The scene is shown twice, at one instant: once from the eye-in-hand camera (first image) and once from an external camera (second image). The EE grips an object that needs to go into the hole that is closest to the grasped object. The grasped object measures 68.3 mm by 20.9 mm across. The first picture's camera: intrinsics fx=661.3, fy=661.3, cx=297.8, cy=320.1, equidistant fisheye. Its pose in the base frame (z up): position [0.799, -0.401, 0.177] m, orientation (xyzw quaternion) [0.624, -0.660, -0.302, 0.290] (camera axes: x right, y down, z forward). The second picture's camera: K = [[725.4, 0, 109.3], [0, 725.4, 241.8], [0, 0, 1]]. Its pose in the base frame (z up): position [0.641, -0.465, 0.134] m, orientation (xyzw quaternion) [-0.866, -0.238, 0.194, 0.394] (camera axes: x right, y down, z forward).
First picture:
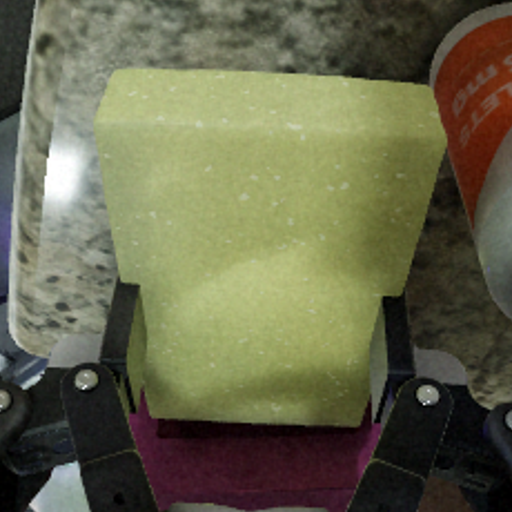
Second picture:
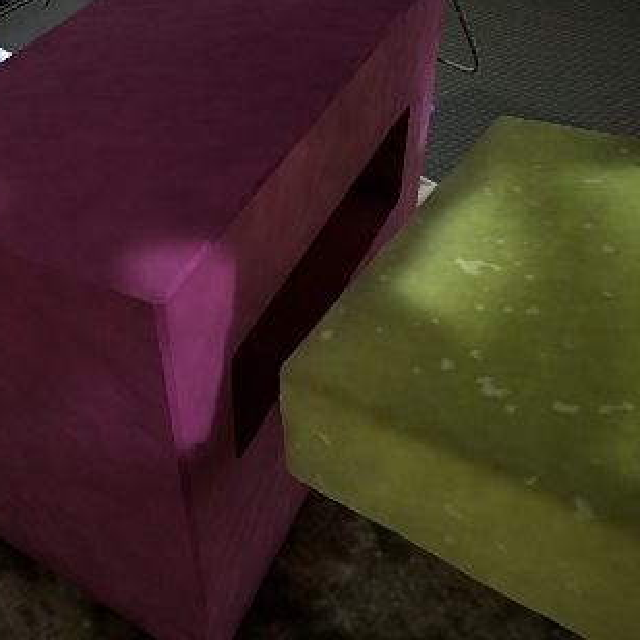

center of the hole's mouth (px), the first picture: [257, 410]
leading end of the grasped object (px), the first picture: [255, 398]
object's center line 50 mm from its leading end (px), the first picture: [260, 301]
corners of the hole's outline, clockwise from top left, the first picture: [162, 387], [356, 380], [360, 433], [155, 439]
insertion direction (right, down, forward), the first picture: [0.05, 0.65, 0.76]
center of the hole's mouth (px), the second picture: [334, 260]
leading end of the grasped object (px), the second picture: [399, 272]
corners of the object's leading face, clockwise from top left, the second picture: [496, 110], [482, 211], [278, 473], [269, 366]
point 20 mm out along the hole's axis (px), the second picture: [469, 298]
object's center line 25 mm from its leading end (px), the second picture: [589, 333]
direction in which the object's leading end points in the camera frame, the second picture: [-0.72, -0.29, 0.63]
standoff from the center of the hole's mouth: 10.1 mm
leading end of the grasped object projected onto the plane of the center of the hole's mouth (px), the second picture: [333, 254]
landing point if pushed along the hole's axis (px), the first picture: [259, 414]

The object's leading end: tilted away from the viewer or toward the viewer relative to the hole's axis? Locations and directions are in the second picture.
away

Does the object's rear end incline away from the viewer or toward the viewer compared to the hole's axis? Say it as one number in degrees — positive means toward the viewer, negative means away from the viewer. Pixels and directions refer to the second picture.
+7.6

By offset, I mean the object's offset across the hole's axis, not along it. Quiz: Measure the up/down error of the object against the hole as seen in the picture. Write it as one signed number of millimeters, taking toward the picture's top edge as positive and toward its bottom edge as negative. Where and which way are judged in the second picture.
+0.9 mm

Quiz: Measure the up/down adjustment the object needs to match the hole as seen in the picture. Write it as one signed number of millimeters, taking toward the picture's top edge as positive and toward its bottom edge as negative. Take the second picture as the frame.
-0.9 mm

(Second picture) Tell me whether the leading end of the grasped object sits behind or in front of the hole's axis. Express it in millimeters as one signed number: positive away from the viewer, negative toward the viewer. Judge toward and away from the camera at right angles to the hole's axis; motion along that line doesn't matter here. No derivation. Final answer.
-1.6

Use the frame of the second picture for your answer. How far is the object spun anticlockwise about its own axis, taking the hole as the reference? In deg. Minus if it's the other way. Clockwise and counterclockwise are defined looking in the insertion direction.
-0.4
